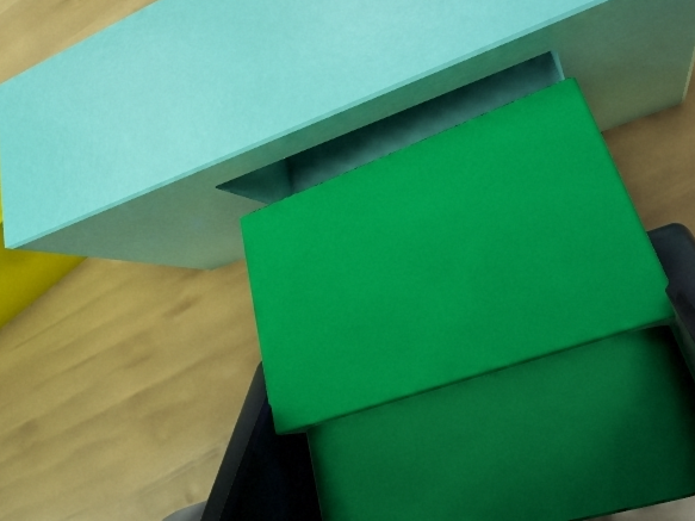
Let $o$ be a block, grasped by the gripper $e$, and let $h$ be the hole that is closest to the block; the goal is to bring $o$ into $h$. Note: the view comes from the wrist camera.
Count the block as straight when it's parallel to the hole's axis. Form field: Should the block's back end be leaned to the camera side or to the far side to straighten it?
The back end should be leaned 7° to the far side.
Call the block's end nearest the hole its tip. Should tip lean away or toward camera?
toward
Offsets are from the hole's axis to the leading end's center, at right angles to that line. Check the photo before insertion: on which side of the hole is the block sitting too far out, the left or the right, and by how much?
The right, 2.2 mm
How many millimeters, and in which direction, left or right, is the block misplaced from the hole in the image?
2.2 mm, right
